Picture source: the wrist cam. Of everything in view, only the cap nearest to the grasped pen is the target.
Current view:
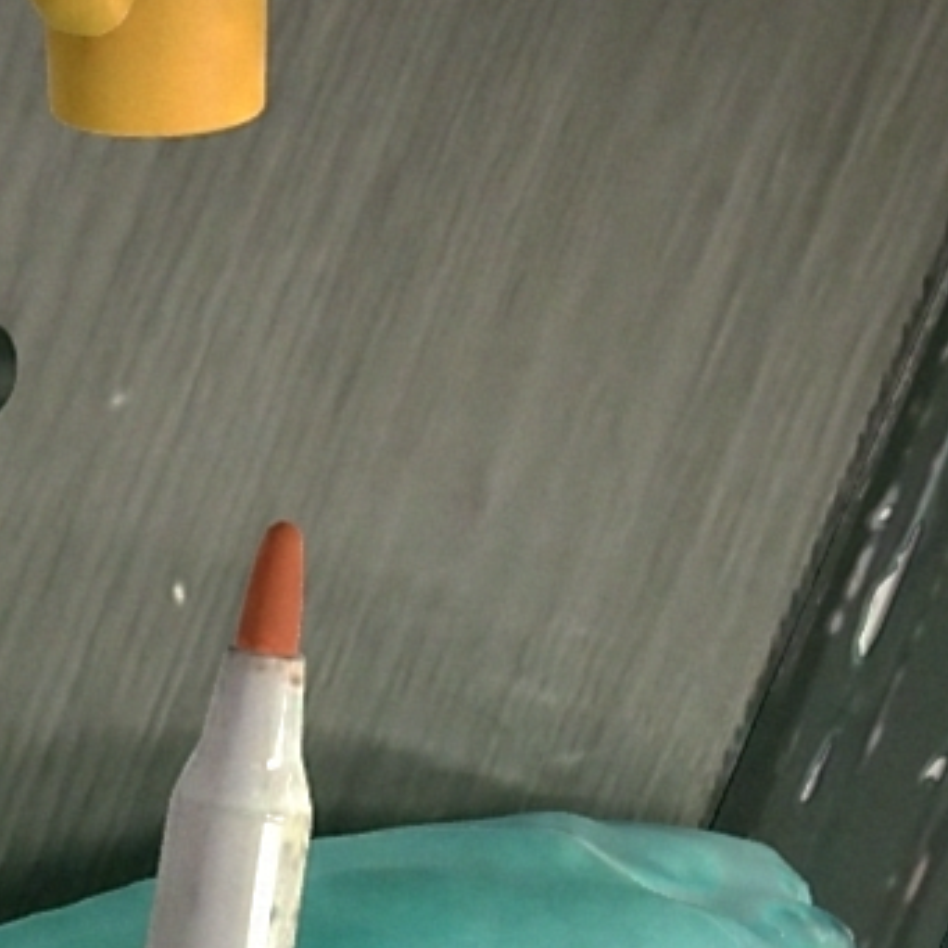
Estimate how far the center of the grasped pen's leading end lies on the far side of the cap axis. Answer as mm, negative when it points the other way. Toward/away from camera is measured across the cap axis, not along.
5.0

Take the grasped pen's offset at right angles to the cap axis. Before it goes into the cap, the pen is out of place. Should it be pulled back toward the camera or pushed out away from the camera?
Pulled back

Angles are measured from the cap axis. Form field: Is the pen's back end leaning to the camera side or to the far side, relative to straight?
The back end leans 18° to the camera side.

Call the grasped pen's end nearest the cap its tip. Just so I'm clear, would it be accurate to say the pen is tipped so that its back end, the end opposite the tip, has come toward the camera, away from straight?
Yes

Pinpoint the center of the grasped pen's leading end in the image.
[285, 521]

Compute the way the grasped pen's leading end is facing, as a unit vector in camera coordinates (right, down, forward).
[0.14, -0.98, -0.14]

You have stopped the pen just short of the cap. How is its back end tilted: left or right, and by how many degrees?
Left, 9°

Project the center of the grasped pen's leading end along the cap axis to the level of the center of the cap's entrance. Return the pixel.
[287, 83]

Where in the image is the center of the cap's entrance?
[157, 110]

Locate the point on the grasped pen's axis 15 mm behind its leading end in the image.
[244, 783]
